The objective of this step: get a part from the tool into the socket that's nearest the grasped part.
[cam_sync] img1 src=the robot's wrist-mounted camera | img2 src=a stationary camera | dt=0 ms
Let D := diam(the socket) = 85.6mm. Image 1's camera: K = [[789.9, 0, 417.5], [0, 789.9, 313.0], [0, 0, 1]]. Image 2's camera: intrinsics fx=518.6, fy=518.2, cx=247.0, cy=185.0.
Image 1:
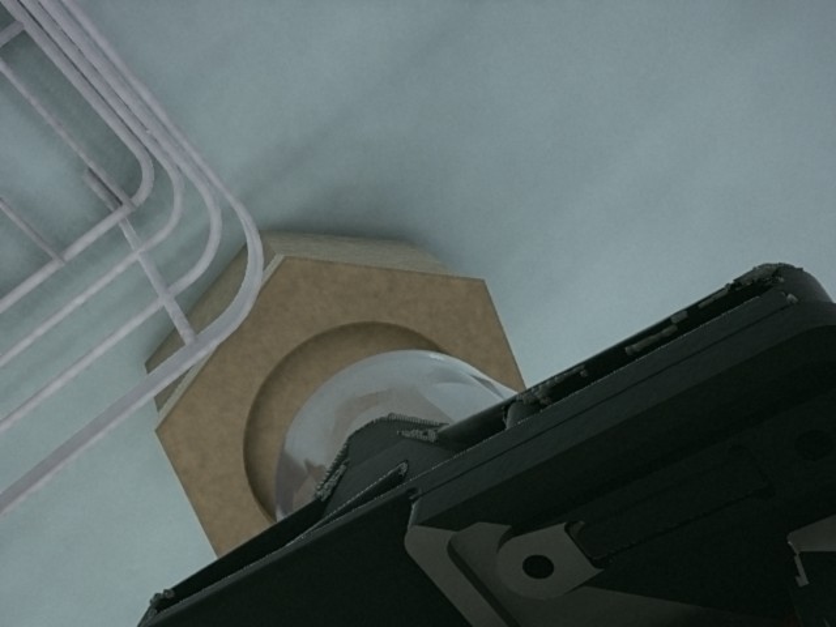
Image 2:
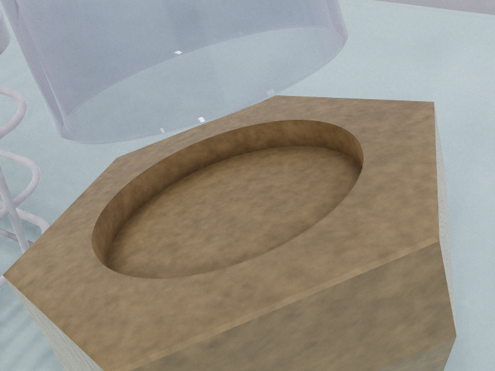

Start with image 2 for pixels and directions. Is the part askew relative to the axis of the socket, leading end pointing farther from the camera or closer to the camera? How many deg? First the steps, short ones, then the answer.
If it were straight, the part would be seen about 76° from end-on
It's seen about 77° from end-on
Its back end leans 77 - 76 = 1° farther from the camera, so its leading end points closer to the camera
So: closer, 1°
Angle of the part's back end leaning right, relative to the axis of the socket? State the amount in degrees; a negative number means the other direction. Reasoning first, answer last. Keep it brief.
Leading end at (201, 78)
10 mm back along its center line: (188, 42)
If it were straight, that would be at (187, 42)
The difference has a component of 0.9 px right
At about 3.78 px/mm, that's 0.9 / 3.78 = 0.2 mm
Its back end leans asin(0.2 / 10) = 1° that way, so its leading end points left
So: 1
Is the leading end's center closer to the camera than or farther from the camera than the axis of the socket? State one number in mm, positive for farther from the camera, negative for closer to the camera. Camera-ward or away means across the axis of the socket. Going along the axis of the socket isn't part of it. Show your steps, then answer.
Image 2: leading end at (201, 78), socket at (223, 184)
Image 1: leading end at (405, 479), socket at (367, 443)
Let g be the gap along the axis, d the offset away from image 2's camera, and s the offset to the right in image 2
s ≈ 4.9 mm
In image 2 it looks 29.2 mm out along the axis: 0.9 g + 0.43 d - 0.01 s = 29.2
In image 1 it looks 16.1 mm out along the axis: 0.32 g - 0.62 d + 0.71 s = 16.1
Solving: g = 33.9 mm, d = -2.9 mm
So: -2.9
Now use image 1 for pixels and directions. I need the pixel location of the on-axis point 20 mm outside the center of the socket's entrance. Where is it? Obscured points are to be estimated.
(381, 458)
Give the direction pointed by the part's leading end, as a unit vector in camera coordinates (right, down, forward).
[-0.30, -0.07, 0.95]
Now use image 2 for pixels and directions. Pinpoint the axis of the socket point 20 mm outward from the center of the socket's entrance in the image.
(200, 126)
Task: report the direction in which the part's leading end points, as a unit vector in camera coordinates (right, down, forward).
[0.29, 0.85, 0.43]
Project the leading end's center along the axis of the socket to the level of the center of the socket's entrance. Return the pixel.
(239, 182)
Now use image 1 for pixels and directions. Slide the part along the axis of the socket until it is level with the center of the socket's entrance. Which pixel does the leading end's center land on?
(380, 452)
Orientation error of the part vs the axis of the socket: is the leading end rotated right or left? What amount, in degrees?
left, 1°
